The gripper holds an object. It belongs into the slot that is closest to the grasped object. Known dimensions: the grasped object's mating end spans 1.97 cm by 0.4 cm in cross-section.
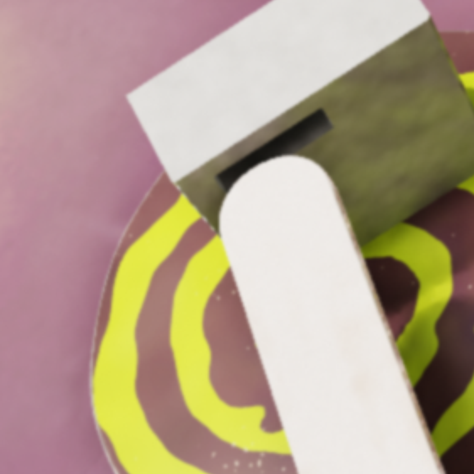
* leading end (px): (264, 170)
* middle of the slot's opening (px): (274, 152)
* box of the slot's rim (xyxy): [212, 106, 334, 196]
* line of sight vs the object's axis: 48°
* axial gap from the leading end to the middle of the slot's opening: 4.2 mm
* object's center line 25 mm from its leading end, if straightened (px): (326, 278)
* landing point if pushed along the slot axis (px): (254, 153)

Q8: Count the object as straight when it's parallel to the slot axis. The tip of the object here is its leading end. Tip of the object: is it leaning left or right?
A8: Right.

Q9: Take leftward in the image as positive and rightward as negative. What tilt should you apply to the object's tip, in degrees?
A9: 8°

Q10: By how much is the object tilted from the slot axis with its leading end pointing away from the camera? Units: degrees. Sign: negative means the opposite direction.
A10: 0

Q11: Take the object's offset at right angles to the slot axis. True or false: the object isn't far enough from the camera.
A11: True

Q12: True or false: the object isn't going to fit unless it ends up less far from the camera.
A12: False
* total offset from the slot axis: 3.5 mm
